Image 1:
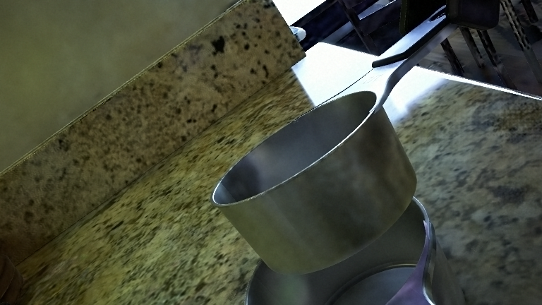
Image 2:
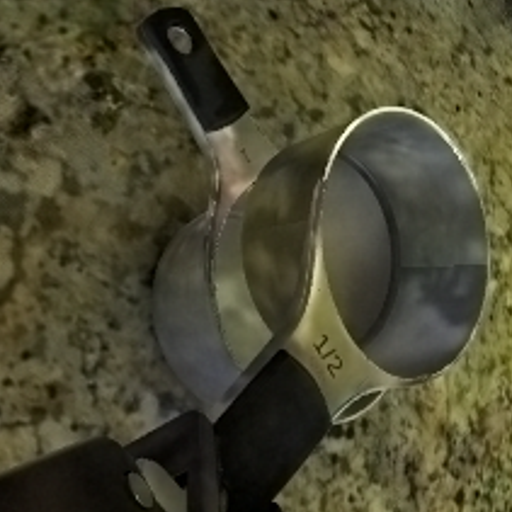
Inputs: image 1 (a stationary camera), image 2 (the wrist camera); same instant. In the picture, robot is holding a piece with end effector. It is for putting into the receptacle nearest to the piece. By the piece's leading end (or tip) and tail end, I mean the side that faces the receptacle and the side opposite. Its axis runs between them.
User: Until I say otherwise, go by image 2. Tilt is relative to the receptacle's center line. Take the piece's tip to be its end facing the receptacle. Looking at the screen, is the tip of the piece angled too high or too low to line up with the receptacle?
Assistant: Too high

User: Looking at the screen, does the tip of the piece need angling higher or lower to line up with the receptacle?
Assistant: Lower

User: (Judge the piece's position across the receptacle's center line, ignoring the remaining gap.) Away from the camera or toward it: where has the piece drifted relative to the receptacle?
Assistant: Toward it

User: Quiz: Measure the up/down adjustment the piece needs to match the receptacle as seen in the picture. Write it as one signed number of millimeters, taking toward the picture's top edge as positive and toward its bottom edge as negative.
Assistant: -12.0 mm
